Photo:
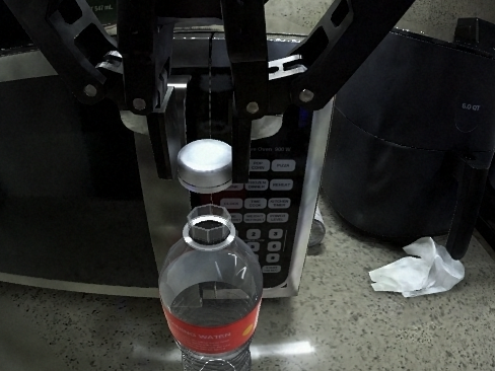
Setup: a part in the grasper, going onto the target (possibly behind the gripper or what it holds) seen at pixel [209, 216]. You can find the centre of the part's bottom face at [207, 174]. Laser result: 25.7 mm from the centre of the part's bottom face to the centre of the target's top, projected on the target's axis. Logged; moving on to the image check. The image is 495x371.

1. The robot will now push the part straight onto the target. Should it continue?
Not yet. Tilt the part's back end 8 degrees away from the camera, pivoting on its bottom. Then slide it straight on.
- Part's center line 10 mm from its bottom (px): [206, 157]
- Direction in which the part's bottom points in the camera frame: [-0.05, 0.77, 0.63]
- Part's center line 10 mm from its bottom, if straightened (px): [206, 155]
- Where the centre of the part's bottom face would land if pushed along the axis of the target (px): [208, 216]
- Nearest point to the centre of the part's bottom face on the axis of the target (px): [207, 174]
